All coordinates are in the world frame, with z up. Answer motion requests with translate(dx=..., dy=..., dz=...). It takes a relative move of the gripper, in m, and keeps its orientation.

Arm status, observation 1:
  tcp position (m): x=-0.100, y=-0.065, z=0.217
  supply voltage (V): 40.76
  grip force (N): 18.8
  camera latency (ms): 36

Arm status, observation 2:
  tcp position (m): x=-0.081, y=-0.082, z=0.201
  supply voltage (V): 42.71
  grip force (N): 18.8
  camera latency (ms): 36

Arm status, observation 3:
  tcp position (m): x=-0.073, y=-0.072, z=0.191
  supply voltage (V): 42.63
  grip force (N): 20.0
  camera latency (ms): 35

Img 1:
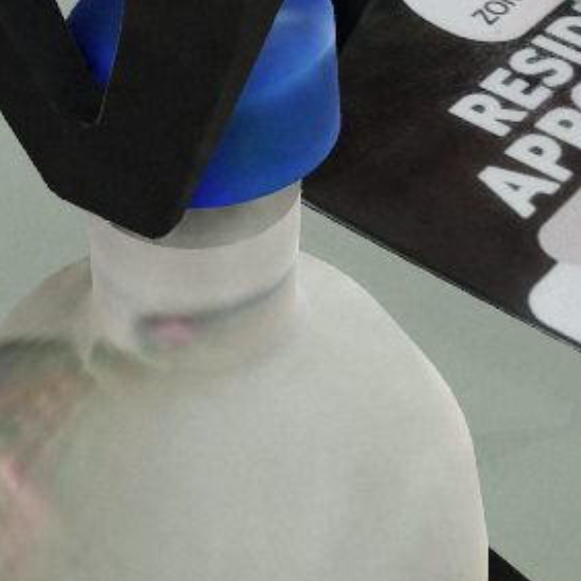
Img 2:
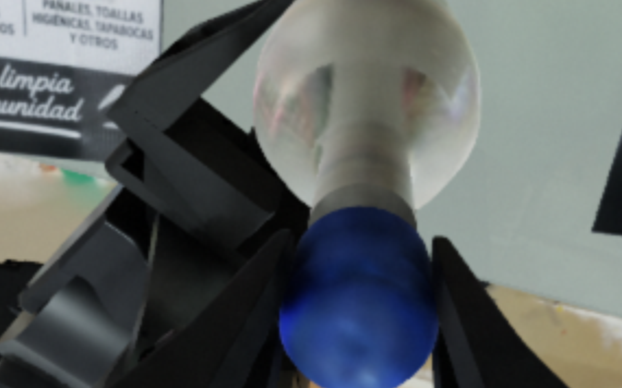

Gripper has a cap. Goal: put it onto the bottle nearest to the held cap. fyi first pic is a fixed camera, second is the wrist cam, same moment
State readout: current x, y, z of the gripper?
x=-0.073, y=-0.072, z=0.191

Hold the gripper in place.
translate(dx=0.000, dy=0.000, dz=0.000)

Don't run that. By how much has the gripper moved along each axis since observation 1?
x=0.027, y=-0.007, z=-0.026

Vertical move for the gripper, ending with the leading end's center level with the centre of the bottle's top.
translate(dx=0.000, dy=0.000, dz=-0.008)
